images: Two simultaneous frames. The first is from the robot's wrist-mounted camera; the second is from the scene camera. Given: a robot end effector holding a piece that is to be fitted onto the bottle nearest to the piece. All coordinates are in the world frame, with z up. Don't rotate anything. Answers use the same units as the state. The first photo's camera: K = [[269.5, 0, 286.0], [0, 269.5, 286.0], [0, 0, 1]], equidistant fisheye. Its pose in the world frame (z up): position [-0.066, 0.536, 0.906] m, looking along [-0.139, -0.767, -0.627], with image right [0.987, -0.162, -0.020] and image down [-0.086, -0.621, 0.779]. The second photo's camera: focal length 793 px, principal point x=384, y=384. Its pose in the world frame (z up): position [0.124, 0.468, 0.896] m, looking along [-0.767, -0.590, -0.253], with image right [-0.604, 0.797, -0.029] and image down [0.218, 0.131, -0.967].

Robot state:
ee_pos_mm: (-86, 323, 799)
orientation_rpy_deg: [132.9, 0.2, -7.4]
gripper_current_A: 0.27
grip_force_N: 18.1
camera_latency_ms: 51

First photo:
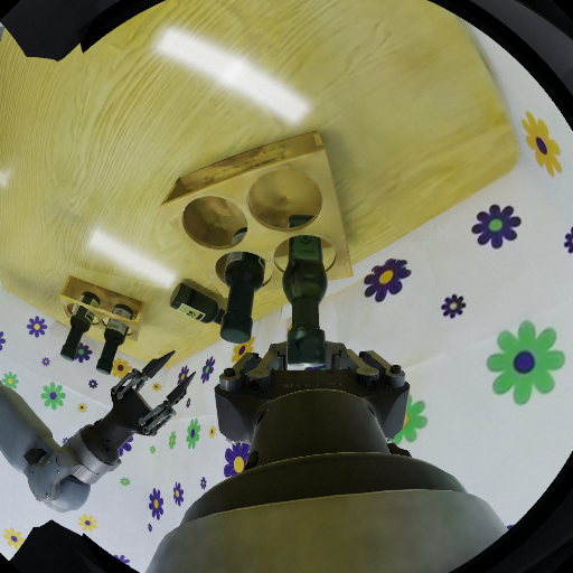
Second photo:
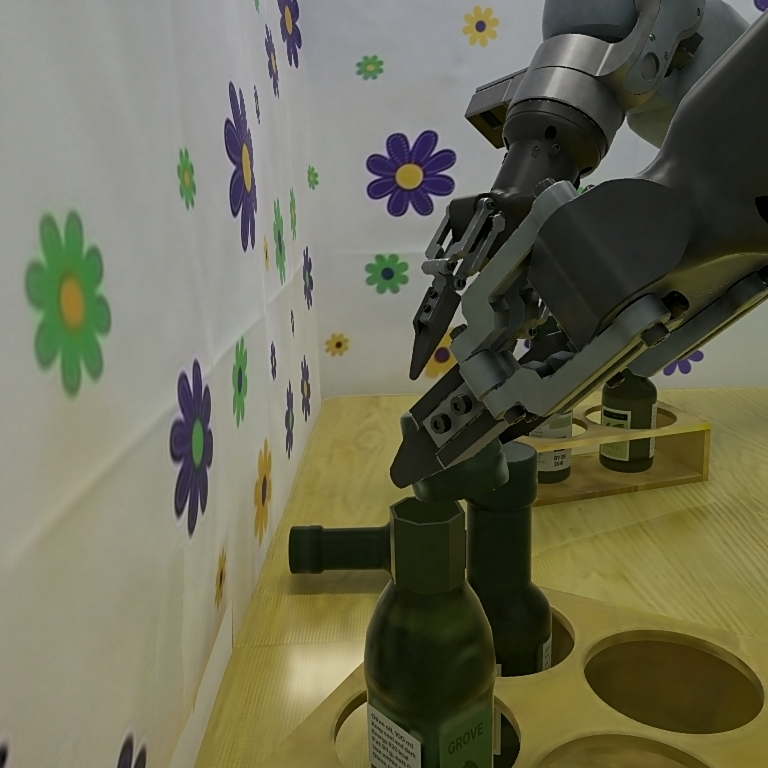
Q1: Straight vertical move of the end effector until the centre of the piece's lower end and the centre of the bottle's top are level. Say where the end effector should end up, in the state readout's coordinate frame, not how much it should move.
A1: (-86, 323, 788)
